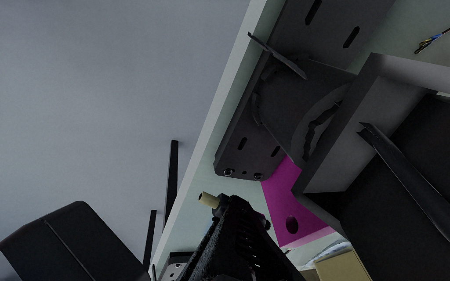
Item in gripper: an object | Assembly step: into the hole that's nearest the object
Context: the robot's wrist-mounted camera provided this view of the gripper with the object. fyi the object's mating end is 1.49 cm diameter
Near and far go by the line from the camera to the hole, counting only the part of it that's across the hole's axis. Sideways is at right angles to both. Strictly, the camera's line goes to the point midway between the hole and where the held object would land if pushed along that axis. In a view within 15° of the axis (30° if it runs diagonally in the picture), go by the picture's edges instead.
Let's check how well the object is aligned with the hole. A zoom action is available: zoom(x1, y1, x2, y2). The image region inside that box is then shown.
zoom(230, 181, 330, 281)
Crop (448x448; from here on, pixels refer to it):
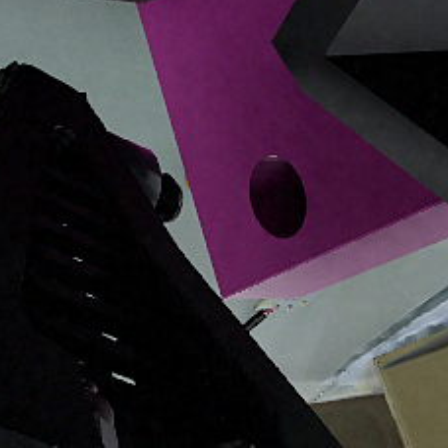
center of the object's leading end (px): [169, 202]
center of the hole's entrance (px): [276, 196]
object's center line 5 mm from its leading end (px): [149, 193]
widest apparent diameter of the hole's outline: 85 px
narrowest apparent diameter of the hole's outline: 55 px
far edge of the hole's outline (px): [249, 195]
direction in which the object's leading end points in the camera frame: [0.84, 0.47, 0.26]
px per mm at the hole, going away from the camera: 3.6
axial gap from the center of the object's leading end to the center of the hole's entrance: 28.4 mm
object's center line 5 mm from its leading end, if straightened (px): [149, 201]
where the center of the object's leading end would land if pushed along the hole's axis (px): [278, 206]
